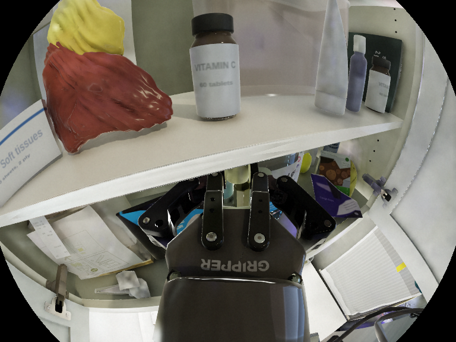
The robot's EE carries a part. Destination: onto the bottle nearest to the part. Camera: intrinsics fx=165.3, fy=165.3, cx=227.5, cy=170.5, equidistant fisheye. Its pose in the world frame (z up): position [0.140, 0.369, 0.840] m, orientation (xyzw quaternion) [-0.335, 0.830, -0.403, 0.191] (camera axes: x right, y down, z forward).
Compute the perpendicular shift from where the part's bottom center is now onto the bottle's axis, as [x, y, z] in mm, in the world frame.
[-5.5, -2.3, 0.0]
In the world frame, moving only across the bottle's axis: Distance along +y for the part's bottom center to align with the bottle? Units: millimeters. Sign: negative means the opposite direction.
-2
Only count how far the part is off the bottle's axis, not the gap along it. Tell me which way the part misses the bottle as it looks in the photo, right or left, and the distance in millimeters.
Left, 6 millimeters
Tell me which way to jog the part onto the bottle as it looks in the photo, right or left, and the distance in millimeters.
Right, 6 millimeters
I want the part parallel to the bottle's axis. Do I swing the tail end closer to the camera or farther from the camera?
closer
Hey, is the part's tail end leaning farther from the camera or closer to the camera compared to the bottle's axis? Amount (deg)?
farther, 11.6°
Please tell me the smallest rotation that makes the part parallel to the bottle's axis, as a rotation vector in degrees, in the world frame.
[-10, -7, 0]
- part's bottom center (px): (237, 179)
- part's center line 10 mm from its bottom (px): (237, 171)
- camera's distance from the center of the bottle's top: 19.2 cm
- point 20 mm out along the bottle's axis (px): (242, 171)
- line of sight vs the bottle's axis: 47.8°
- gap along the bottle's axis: 8 mm
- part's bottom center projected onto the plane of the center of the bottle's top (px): (237, 184)
